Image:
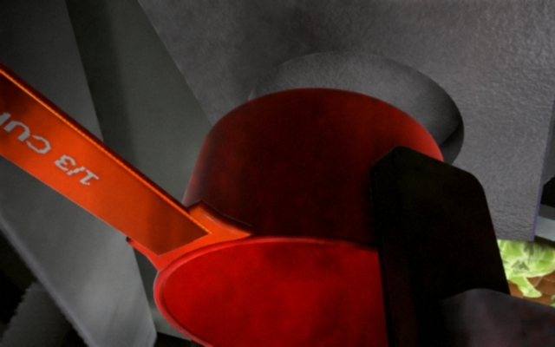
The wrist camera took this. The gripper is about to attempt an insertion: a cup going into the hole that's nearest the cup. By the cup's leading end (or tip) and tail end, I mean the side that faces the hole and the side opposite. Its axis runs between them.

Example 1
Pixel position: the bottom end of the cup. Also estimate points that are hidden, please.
[318, 173]

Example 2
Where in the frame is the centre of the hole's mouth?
[350, 134]

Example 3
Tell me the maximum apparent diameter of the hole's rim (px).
219 px

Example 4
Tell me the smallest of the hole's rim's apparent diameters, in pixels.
139 px

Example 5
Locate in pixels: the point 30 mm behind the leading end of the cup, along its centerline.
[311, 280]

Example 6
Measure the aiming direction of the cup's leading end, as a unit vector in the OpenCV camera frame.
[0.11, -0.77, 0.63]

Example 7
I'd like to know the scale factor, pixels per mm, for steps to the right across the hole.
3.4

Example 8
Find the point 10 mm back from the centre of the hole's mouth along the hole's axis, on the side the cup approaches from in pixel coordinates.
[345, 160]

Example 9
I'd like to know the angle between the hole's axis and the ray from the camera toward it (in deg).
51°

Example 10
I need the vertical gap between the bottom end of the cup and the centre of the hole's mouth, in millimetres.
24.5 mm

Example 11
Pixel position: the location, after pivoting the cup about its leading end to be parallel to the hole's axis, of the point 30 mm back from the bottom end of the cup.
[295, 283]

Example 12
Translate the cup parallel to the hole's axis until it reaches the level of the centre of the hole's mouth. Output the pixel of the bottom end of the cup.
[334, 103]

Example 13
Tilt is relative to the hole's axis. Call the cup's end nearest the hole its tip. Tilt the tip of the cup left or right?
Right

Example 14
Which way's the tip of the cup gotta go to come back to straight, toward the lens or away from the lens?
Toward

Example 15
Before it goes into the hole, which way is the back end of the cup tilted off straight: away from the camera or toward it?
The back end is tilted 5° toward the camera.

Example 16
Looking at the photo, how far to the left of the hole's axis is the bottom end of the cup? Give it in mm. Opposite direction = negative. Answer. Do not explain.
6.3

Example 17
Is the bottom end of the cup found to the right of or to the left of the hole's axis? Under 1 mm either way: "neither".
left

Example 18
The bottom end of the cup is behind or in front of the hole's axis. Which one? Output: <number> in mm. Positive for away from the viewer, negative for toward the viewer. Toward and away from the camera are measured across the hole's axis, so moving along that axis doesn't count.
-12.2

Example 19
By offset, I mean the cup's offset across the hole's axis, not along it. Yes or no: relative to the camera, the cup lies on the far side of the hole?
No
